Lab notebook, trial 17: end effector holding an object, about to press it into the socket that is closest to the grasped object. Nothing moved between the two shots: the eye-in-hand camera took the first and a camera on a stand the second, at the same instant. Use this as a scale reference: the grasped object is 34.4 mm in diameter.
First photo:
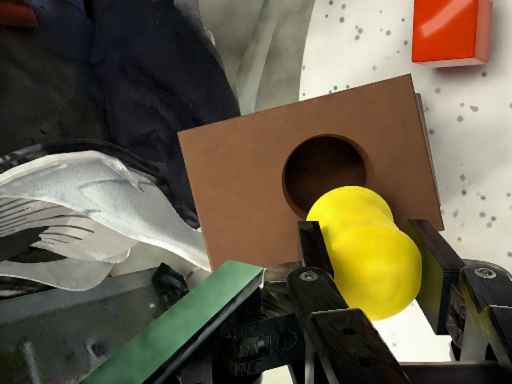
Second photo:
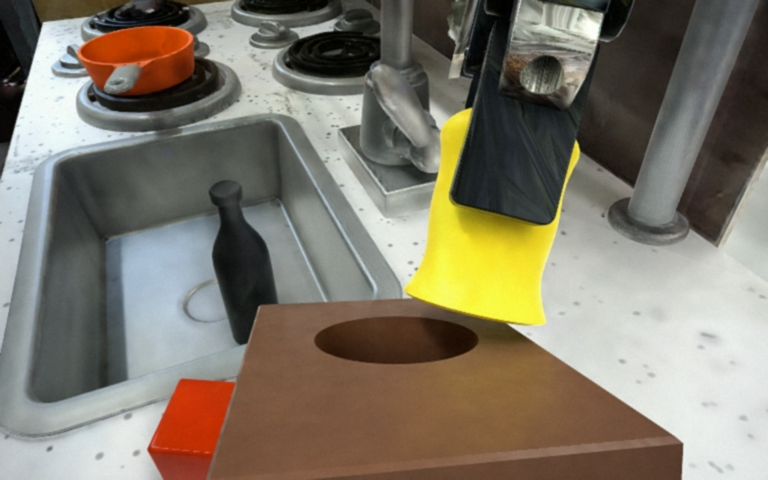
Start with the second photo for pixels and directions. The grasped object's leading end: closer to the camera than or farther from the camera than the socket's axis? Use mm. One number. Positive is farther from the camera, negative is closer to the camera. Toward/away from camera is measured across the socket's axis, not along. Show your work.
Leading end at x=472, y=306, socket at x=396, y=336
Gap along the axis ≈ 5.2 mm
Pushed straight in, it lands at x=472, y=327
Its miss has a component of 10.0 px farther from the camera
Scale that way ≈ 1.18 px/mm
Offset = 10.0 / 1.18 = 8.5 mm
Answer: 8.5
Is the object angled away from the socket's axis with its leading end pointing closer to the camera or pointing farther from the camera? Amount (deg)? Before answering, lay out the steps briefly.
If it were straight, the object would be seen about 77° from end-on
It's seen about 83° from end-on
Its back end leans 83 - 77 = 6° farther from the camera, so its leading end points closer to the camera
Answer: closer, 6°
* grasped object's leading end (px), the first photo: x=349, y=227
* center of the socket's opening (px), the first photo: x=328, y=180
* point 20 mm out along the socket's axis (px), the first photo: x=330, y=183
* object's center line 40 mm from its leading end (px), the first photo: x=370, y=274
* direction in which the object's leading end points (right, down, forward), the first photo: [0.01, -0.29, 0.96]
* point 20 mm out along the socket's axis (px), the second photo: x=395, y=250
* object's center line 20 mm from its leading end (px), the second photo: x=490, y=225
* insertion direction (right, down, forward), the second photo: [0.01, 0.99, 0.11]
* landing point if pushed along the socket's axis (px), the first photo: x=347, y=225
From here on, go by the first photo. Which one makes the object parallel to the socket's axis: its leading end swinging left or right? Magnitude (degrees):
right, 5°
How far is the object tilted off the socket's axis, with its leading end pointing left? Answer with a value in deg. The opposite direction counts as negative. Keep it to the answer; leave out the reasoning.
5
